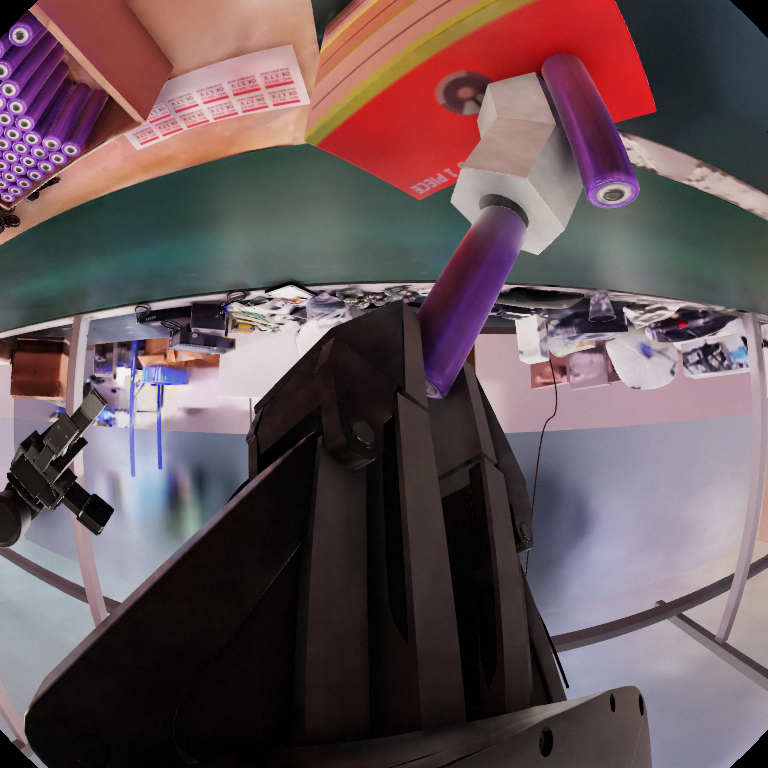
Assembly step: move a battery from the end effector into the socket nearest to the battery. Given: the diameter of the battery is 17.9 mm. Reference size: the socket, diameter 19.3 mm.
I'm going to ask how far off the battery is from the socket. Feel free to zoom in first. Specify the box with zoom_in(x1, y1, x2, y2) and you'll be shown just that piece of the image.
zoom_in(350, 160, 600, 410)
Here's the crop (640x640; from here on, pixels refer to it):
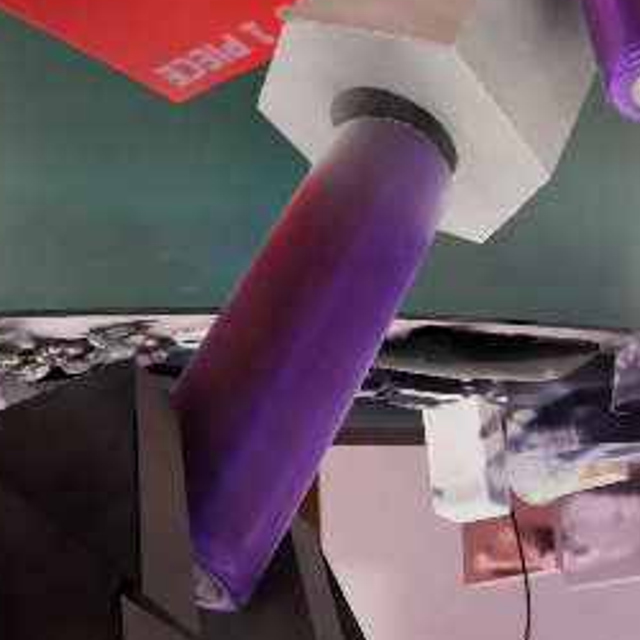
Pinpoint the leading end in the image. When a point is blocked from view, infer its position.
(391, 166)
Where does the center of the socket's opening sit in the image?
(392, 137)
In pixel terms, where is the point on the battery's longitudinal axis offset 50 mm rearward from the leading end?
(229, 455)
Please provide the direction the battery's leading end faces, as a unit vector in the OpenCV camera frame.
[0.50, -0.83, 0.24]
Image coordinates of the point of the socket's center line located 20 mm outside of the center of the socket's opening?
(331, 243)
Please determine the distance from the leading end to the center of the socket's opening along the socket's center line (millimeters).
5.7 mm
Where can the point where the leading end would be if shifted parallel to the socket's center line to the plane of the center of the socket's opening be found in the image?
(407, 137)
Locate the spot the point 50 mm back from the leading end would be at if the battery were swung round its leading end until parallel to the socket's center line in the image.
(210, 477)
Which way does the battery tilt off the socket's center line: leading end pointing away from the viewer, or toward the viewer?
Away
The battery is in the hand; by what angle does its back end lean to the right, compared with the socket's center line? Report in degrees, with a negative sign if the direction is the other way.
1
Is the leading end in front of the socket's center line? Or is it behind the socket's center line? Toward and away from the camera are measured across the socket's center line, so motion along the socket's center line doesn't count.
In front
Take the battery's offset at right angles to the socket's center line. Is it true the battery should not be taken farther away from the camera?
No
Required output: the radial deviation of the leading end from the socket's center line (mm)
2.6 mm
